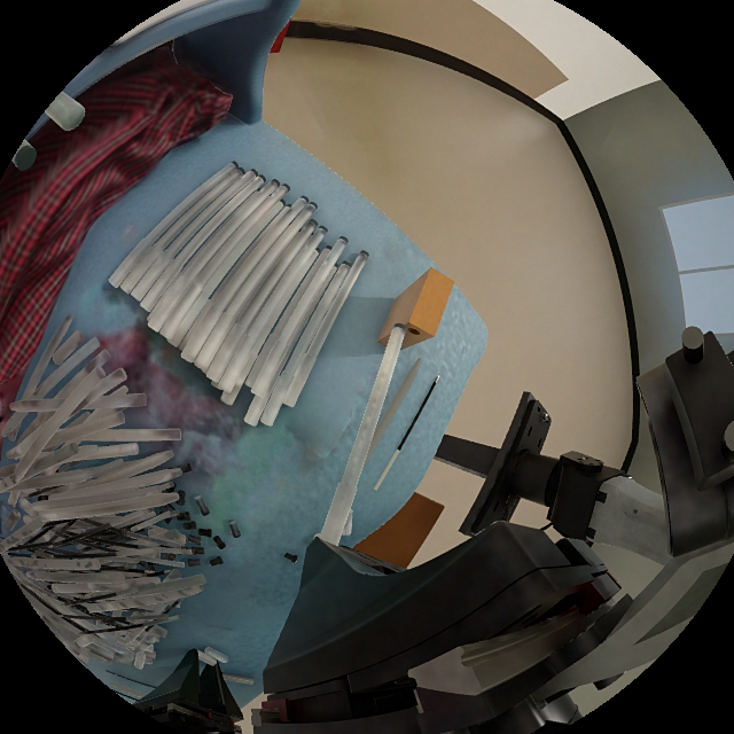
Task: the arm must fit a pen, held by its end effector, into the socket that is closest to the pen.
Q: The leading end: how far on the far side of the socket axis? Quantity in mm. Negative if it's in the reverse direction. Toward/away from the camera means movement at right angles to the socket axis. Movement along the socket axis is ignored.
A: -6

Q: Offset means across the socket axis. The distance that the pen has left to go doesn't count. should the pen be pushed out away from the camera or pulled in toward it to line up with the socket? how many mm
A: pushed out away from the camera, 6 mm

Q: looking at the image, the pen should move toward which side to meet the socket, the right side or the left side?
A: the right side

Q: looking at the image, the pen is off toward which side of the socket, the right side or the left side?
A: the left side

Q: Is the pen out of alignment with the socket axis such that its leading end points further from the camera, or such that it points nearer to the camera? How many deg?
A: 13° further

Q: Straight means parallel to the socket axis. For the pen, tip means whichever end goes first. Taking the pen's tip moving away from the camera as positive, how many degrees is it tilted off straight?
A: 13°

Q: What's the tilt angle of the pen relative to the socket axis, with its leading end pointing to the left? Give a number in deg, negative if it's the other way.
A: 5

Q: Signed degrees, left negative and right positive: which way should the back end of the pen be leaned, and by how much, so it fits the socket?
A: -5°
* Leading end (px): [400, 326]
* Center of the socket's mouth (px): [413, 331]
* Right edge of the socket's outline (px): [420, 334]
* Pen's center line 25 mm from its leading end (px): [390, 358]
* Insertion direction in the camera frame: [0.40, -0.90, 0.20]
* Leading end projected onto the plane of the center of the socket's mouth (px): [401, 322]
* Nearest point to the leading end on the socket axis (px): [412, 335]
